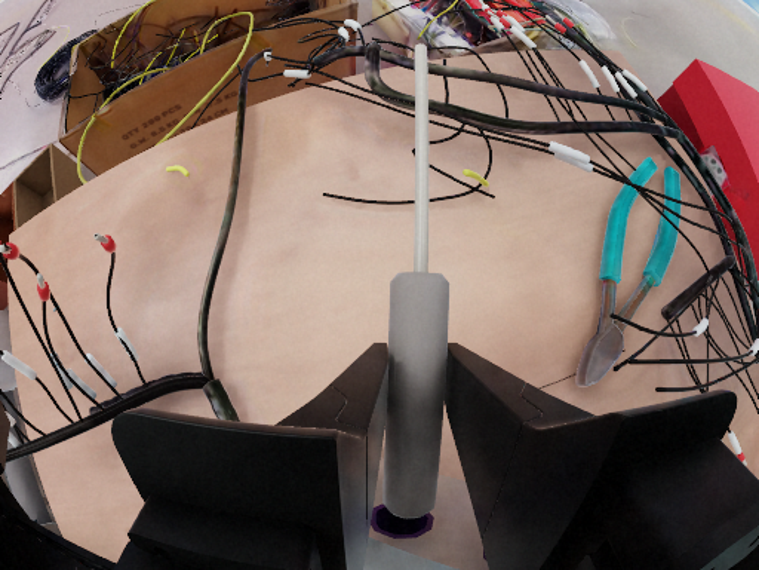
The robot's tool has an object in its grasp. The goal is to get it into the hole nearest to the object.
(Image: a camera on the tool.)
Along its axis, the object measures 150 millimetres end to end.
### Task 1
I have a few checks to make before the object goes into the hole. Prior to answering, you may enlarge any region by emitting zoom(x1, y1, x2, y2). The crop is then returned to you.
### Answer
zoom(270, 250, 590, 570)
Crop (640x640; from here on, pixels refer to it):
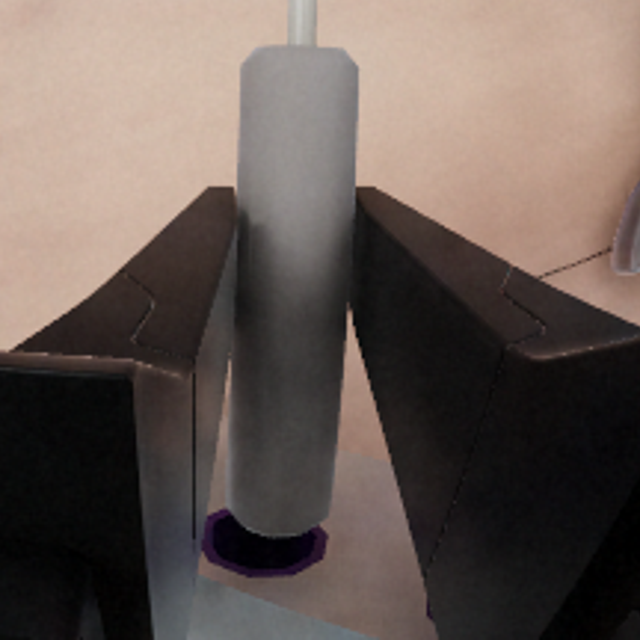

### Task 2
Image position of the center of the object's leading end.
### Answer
(278, 516)

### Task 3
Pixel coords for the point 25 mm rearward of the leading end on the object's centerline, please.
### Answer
(287, 378)

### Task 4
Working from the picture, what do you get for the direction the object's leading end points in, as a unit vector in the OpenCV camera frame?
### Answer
[-0.03, 1.00, -0.02]

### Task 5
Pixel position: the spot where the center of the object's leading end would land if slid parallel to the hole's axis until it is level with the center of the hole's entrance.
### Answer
(274, 546)

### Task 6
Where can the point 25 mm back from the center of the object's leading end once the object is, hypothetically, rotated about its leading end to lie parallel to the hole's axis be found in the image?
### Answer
(291, 379)

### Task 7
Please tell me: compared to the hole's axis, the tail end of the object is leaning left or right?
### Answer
Left

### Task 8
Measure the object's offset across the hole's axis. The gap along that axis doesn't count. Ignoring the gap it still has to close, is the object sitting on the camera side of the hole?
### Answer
Yes

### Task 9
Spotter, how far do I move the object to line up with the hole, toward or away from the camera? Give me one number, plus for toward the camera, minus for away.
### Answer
-2.2 mm

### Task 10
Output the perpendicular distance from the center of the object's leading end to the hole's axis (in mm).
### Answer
3.1
